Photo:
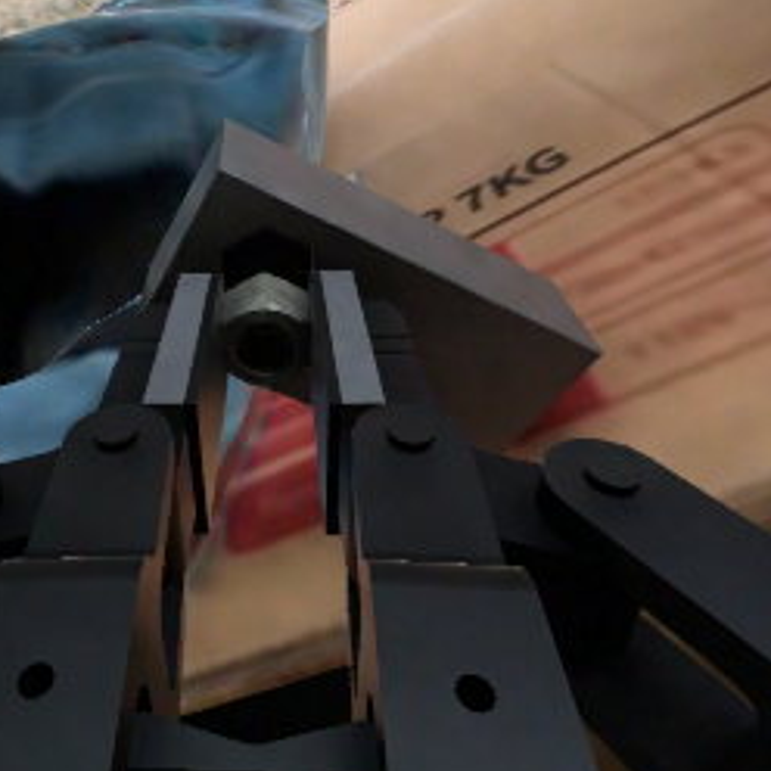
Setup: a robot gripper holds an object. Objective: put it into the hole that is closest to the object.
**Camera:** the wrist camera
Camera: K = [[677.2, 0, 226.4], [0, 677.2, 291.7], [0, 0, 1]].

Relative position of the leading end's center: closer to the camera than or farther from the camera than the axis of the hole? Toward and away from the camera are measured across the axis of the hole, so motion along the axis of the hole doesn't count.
farther

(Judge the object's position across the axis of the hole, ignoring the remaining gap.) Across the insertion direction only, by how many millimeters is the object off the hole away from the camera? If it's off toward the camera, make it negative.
+2 mm

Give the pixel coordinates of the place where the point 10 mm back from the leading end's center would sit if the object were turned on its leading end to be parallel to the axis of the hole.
[265, 348]

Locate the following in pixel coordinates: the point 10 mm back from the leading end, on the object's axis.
[264, 345]

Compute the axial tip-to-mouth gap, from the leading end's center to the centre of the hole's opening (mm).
10

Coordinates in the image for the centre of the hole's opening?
[266, 274]

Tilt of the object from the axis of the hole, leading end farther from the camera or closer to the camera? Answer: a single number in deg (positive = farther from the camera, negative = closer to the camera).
3

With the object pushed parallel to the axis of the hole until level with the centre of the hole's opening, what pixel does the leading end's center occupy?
[264, 283]

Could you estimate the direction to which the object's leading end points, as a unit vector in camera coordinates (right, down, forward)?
[0.05, -0.48, 0.87]
